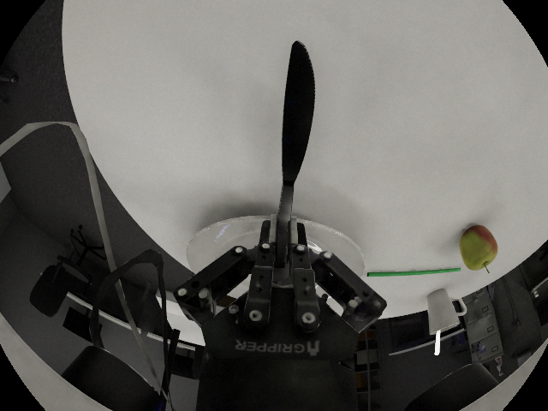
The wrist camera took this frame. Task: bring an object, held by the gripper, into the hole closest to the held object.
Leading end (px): (277, 264)
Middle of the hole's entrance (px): (277, 264)
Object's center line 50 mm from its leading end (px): (281, 237)
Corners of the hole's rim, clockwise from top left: (270, 261), (285, 262), (285, 268), (270, 267)
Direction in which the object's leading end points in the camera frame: [-0.05, 0.71, 0.70]
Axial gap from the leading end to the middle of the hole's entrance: 0.0021 m
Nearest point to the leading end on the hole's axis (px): (277, 263)
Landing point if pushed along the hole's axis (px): (277, 265)

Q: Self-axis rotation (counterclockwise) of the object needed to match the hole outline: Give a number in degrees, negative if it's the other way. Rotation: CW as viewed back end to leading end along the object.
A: 0

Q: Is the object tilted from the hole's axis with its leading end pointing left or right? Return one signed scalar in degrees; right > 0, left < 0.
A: +1

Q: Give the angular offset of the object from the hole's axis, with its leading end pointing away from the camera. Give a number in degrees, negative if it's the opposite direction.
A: 0
